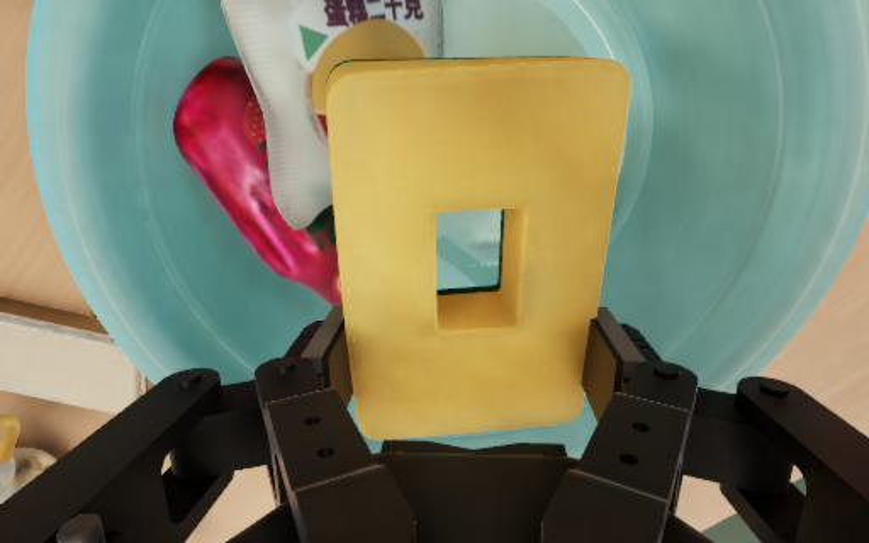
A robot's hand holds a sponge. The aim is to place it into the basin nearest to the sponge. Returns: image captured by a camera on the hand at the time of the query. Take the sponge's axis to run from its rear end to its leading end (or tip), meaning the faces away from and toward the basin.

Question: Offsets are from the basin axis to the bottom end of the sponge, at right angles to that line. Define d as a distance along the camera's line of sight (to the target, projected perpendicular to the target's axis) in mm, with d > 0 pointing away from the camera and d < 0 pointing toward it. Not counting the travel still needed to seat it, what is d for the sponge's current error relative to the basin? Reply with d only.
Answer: 0.9
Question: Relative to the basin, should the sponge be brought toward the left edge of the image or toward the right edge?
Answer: It should be brought toward the left edge.
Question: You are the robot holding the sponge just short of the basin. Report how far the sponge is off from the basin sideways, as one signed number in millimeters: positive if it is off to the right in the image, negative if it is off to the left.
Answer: +1.0 mm
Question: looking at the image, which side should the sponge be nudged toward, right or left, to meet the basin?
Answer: left
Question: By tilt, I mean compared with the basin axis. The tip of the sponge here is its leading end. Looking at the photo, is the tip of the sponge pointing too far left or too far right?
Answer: It's pointing too far left.
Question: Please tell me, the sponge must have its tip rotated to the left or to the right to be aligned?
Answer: To the right.
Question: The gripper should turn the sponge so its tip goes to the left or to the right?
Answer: So the tip goes to the right.
